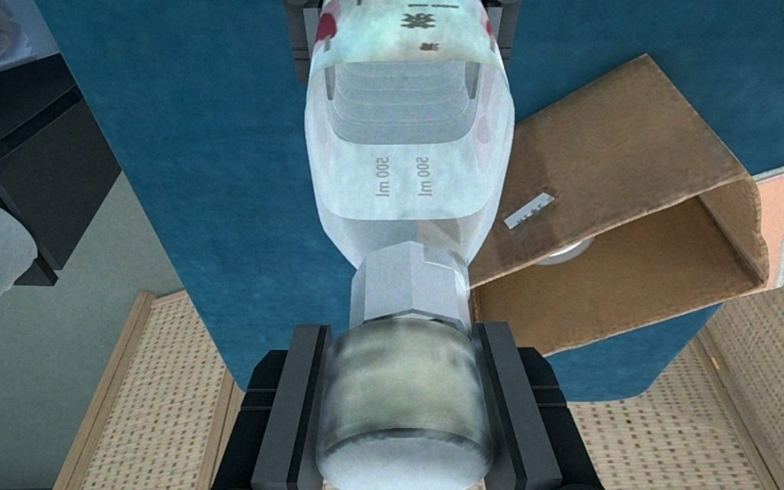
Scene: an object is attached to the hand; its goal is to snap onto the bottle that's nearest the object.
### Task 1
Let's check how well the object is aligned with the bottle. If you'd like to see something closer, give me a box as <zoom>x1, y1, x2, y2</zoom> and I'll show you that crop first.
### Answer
<zoom>270, 180, 580, 490</zoom>
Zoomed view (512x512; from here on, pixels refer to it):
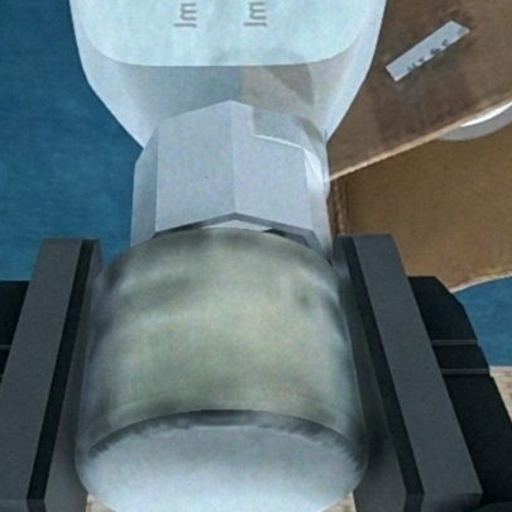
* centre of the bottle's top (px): [232, 272]
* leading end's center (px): [217, 307]
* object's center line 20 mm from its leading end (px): [221, 469]
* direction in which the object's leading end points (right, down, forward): [-0.01, -0.68, 0.74]
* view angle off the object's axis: 57.0°
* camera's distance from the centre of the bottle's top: 10.1 cm
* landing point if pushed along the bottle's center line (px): [216, 278]

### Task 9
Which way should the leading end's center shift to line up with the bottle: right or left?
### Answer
right

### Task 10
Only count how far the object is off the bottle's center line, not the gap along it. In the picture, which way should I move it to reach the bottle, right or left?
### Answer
right

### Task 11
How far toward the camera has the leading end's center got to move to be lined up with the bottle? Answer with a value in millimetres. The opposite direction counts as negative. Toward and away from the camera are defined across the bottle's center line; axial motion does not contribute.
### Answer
1.5

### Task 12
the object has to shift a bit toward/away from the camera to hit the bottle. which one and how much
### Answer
toward, 1.5 mm

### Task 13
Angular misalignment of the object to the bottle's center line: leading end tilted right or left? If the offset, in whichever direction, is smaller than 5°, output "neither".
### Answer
neither

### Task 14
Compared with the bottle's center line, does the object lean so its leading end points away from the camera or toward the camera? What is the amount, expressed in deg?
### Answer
away, 4.7°

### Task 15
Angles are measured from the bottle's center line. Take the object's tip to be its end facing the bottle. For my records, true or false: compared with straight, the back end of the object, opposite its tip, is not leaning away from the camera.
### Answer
True
